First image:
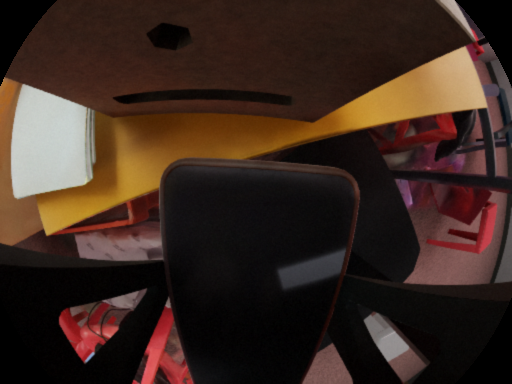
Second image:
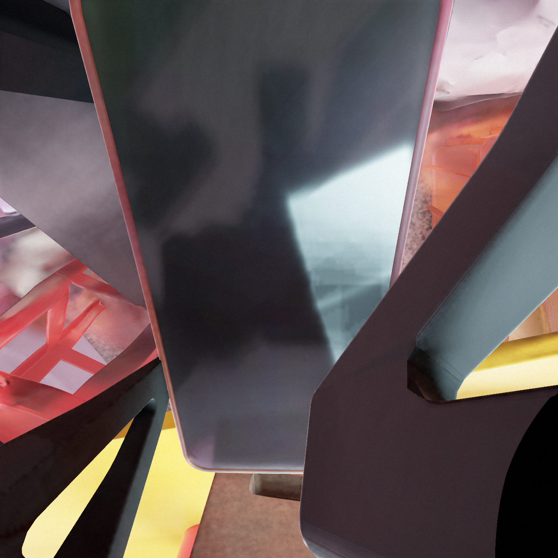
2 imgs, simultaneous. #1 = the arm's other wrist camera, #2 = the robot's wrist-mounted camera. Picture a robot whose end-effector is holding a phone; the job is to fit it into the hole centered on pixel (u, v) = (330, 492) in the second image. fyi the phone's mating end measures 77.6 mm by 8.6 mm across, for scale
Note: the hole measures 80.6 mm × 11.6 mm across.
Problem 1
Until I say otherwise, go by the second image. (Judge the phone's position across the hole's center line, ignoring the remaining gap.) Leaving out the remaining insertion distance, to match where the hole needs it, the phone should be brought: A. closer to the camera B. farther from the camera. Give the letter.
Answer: B
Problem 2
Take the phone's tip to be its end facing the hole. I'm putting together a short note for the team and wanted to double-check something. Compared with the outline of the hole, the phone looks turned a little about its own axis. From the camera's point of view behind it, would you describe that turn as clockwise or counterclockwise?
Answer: Counterclockwise
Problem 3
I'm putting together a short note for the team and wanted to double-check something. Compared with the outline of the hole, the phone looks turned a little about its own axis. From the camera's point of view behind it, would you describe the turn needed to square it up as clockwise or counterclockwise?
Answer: Clockwise
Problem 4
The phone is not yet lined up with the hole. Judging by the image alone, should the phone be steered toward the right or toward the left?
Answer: Toward the right
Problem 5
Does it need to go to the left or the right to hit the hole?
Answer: right
